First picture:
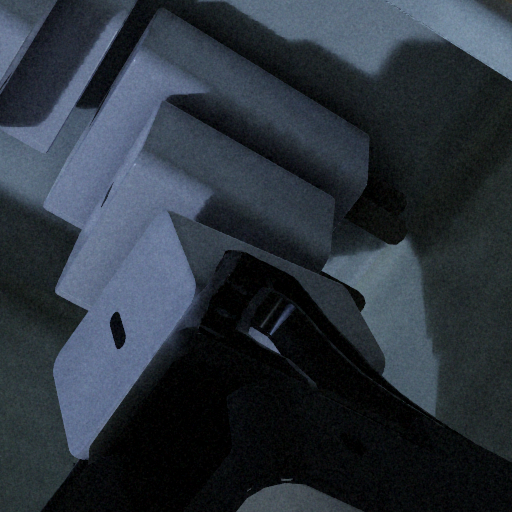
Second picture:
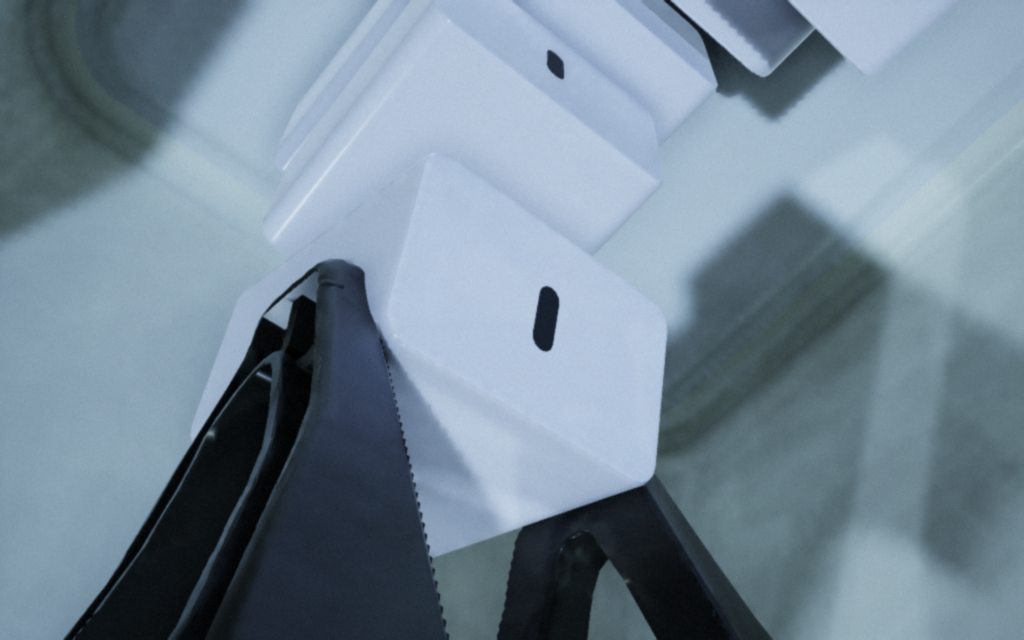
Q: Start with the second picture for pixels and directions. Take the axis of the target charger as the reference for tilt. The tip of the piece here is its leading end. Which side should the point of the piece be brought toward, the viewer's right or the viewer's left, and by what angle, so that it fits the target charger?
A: The viewer's left, 3.9°
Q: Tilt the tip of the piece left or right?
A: Left
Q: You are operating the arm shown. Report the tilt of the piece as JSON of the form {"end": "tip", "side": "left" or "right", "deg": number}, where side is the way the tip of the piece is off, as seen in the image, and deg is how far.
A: {"end": "tip", "side": "right", "deg": 3.9}
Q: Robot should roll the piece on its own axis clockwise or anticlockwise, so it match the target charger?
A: anticlockwise
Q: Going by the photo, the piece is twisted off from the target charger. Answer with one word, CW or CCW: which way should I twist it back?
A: CCW
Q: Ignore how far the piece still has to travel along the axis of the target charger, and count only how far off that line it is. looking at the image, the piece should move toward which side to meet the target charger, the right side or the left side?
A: the left side
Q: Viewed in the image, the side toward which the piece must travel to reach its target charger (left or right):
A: Left
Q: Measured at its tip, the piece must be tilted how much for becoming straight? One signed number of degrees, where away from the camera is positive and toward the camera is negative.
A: +22.0°
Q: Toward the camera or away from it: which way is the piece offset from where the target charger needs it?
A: Away
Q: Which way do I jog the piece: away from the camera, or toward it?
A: toward
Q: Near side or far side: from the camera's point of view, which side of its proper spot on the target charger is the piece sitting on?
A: Far side
